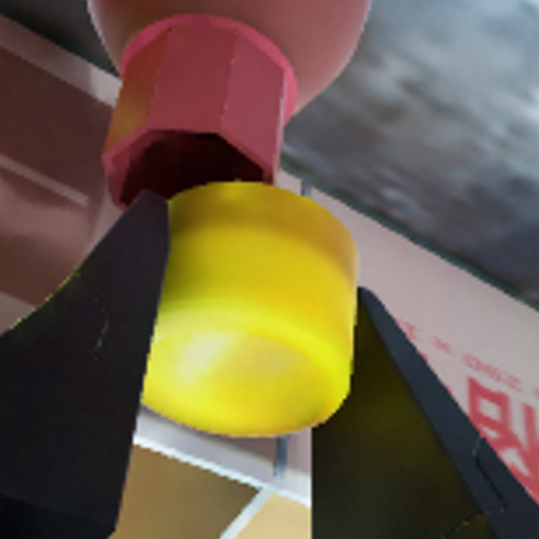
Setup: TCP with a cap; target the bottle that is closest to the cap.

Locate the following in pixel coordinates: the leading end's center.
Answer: (254, 246)
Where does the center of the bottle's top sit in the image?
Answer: (189, 185)
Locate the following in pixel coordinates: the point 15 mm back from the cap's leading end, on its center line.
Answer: (241, 321)
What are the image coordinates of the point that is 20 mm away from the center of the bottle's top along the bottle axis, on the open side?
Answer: (170, 283)
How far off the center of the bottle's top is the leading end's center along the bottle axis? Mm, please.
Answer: 7 mm
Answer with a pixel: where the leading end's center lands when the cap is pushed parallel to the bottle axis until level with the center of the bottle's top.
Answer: (258, 215)
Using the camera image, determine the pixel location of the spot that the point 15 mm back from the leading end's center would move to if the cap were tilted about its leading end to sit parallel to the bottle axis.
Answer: (243, 321)
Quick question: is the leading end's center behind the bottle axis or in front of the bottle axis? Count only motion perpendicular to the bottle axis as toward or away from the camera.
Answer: behind
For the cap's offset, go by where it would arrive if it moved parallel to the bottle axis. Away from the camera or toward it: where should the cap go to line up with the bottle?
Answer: Toward it
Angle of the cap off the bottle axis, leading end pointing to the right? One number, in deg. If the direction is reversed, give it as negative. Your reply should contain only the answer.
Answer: 1
